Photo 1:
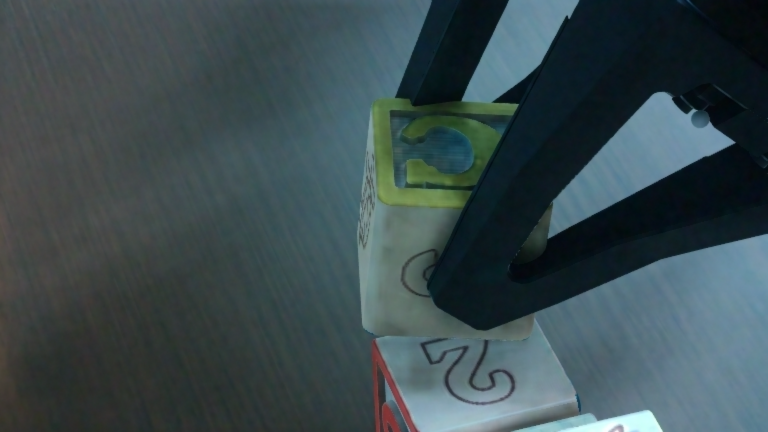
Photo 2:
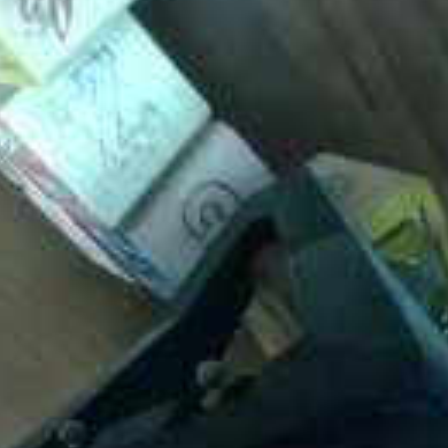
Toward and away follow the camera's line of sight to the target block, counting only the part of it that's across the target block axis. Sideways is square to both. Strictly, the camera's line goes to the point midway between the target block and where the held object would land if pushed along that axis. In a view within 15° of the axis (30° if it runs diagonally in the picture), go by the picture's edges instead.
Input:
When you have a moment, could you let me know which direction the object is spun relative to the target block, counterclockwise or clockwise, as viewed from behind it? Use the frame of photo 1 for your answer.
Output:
Clockwise
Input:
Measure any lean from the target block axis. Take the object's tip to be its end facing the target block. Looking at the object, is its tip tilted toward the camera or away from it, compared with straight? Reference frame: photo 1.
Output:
away
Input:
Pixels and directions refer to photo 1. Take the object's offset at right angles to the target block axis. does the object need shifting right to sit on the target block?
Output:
yes
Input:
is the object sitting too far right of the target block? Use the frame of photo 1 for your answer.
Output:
no
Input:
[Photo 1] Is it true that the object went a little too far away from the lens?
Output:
Yes
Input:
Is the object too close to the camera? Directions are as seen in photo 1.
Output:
No.
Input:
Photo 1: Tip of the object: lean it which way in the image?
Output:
Right
